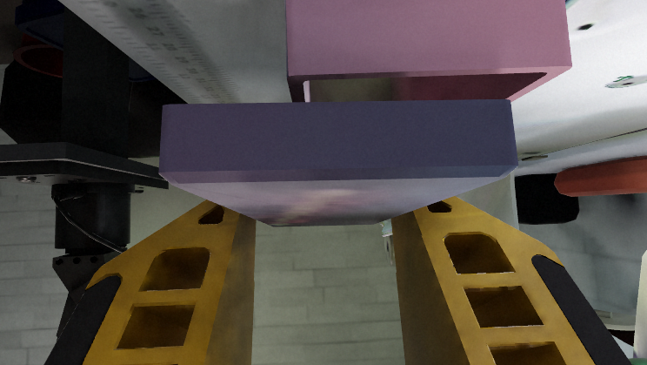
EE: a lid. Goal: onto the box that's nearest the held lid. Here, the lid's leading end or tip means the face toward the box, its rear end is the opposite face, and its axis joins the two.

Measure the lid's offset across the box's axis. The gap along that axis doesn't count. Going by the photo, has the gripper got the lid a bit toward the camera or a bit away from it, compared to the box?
A bit toward the camera, 2.5 mm.
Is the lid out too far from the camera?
No
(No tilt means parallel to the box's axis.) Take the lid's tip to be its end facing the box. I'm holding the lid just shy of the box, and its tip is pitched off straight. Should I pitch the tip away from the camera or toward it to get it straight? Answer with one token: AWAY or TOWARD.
TOWARD
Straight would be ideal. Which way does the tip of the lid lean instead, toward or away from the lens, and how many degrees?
Away from the lens, 5°
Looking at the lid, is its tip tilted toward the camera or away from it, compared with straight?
away
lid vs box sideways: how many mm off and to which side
11.0 mm, left
